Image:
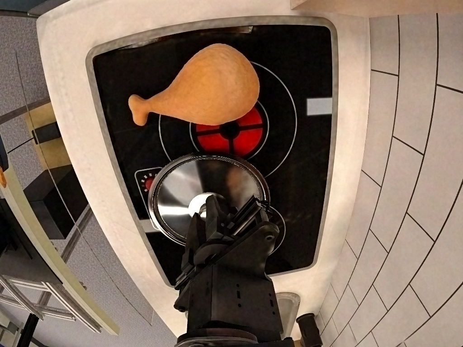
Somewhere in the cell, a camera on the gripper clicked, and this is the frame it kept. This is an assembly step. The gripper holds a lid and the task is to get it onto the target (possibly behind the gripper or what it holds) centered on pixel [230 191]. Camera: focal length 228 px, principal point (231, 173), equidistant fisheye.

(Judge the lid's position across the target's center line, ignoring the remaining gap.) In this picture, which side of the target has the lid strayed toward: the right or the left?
It has strayed toward the left.
